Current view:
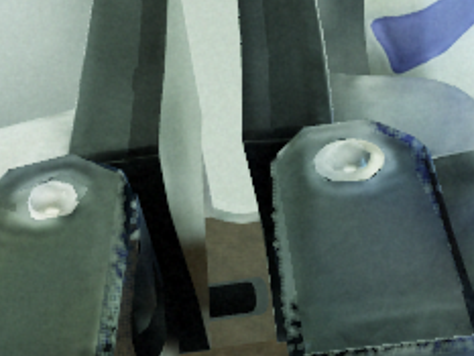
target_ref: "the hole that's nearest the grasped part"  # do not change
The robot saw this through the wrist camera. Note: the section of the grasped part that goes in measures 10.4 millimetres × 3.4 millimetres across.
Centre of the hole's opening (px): [203, 303]
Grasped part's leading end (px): [243, 218]
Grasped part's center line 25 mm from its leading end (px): [213, 31]
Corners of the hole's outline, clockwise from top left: [151, 295], [254, 280], [257, 311], [151, 326]
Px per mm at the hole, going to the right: 8.9
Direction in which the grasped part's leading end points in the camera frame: [0.13, 0.82, 0.55]
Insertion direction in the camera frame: [0.15, 0.82, 0.55]
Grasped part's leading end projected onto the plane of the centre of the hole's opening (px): [252, 269]
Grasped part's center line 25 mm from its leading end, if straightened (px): [209, 31]
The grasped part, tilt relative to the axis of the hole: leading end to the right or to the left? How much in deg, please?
Left, 1°
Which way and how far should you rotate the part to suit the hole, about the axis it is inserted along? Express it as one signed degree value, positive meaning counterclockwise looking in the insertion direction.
+11°
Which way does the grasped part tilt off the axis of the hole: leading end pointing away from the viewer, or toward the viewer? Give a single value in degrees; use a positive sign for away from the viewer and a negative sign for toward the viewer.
0
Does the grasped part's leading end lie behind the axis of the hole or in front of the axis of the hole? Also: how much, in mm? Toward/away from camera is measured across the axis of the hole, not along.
Behind, 4 mm
